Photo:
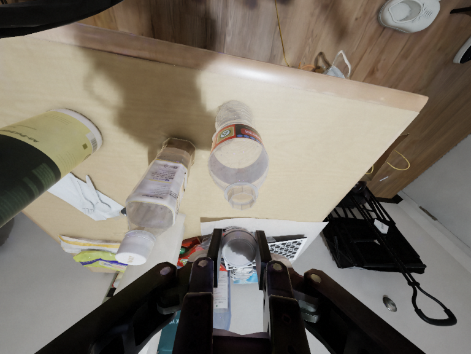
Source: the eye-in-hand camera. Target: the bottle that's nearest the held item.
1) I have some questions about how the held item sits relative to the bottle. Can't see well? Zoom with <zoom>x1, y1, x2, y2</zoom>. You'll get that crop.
<zoom>190, 170, 300, 280</zoom>
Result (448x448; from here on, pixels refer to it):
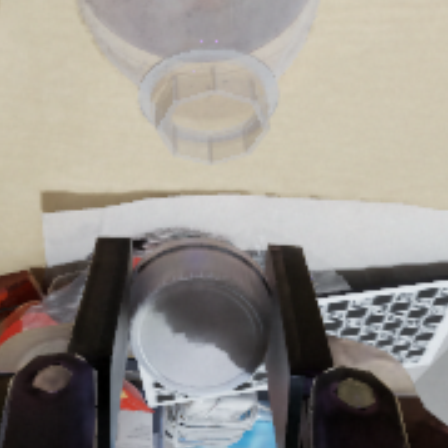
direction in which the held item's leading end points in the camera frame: [0.02, -0.15, 0.99]
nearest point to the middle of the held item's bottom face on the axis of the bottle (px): (223, 247)
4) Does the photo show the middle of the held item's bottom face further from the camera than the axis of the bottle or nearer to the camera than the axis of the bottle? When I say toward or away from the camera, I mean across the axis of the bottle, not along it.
further
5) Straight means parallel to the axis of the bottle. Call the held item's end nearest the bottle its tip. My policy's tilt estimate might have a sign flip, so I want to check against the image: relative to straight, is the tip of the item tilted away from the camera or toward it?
The tip is tilted away from the camera.
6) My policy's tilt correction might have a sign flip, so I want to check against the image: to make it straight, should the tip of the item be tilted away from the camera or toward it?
The tip should be tilted toward the camera.
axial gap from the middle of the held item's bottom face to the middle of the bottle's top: 27.0 mm
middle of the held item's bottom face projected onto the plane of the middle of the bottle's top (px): (192, 186)
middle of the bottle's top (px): (213, 130)
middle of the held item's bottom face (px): (197, 301)
